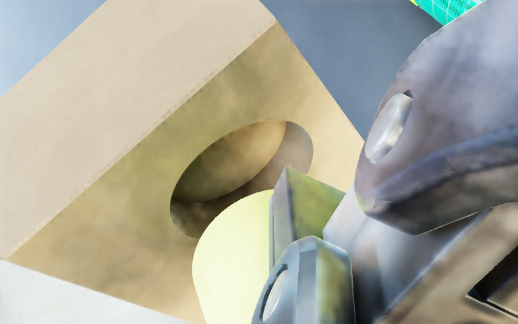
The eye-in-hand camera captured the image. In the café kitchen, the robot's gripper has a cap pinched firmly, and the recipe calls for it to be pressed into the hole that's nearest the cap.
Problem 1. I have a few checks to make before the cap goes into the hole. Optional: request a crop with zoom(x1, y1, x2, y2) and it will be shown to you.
zoom(90, 14, 400, 324)
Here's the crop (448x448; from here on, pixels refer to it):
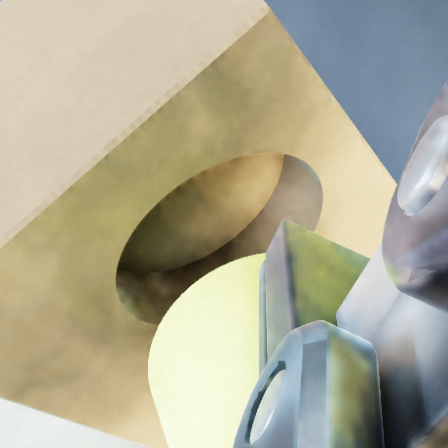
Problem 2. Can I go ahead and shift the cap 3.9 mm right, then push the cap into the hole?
No. Tilt the cap's tail end 3.3° right and 23.8° to the far side, pivoting on its leading end. Then make that move, and guide it straight in.
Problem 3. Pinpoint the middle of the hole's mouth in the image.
[223, 244]
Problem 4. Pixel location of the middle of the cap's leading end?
[262, 353]
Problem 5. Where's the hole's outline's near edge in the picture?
[183, 182]
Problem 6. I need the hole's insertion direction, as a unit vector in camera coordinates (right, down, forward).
[-0.48, -0.66, 0.58]
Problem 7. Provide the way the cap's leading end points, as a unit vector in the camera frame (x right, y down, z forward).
[-0.28, -0.43, 0.86]
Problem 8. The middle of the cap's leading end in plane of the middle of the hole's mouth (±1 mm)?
No
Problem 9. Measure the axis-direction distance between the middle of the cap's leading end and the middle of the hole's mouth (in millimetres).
17.4 mm
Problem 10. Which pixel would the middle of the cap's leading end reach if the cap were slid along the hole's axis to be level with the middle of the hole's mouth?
[201, 261]
